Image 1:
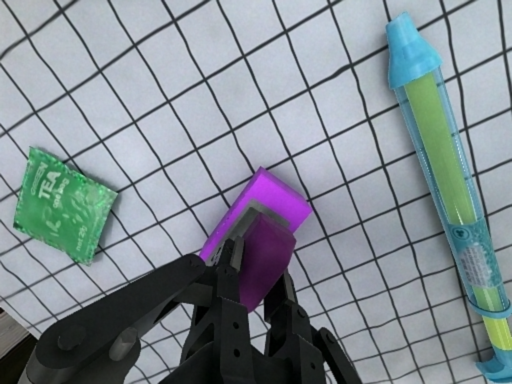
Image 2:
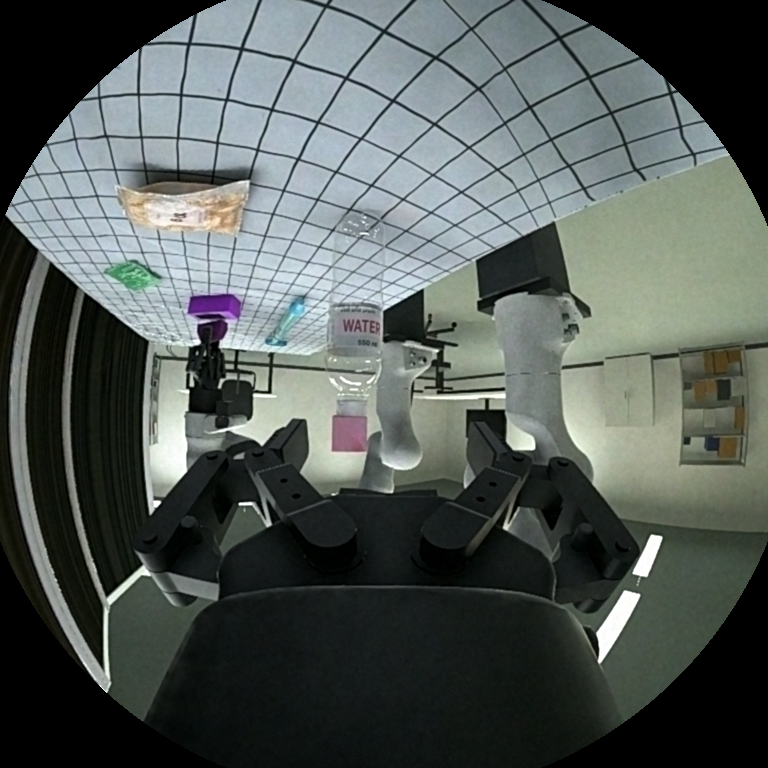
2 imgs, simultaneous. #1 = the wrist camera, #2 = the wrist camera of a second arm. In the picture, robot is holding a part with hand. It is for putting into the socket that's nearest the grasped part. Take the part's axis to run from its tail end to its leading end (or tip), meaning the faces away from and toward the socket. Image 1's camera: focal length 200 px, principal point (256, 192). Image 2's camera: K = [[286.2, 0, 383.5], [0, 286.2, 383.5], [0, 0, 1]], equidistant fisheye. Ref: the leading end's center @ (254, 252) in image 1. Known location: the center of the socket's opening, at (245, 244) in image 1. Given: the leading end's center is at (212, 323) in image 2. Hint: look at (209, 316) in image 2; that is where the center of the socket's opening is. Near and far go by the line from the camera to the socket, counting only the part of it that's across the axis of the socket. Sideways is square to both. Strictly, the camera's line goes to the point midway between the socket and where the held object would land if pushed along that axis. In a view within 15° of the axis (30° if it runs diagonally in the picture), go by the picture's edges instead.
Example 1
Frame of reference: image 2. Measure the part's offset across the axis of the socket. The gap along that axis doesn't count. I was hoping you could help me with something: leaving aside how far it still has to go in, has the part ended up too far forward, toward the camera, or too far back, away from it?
back
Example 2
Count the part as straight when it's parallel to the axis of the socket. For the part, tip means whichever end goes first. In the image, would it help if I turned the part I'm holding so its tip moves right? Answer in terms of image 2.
Yes
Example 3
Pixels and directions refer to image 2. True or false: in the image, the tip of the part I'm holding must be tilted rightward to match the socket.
True
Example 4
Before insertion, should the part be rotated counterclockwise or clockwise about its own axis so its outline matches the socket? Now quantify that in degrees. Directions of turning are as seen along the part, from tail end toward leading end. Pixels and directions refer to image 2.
1° clockwise
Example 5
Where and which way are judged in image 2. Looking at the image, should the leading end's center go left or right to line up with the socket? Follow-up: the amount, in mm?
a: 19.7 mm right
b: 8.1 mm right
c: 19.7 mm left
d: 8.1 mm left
d
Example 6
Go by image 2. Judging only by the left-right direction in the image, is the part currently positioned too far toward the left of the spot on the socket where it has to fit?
No
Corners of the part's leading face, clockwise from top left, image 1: (260, 210), (292, 231), (248, 290), (216, 272)
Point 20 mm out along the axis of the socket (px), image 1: (243, 258)
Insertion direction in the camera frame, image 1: [0.02, -0.28, 0.96]
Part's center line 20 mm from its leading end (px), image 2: (212, 332)
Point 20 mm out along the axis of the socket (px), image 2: (208, 325)
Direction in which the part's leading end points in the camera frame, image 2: [-0.11, -0.99, 0.07]
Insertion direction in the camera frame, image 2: [0.02, -1.00, 0.08]
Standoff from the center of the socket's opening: 14.3 mm
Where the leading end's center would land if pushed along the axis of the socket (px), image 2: (213, 317)
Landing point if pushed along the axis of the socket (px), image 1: (254, 242)
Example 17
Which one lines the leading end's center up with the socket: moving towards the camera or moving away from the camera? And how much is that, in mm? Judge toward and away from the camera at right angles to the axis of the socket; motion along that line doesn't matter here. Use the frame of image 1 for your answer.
2.4 mm away
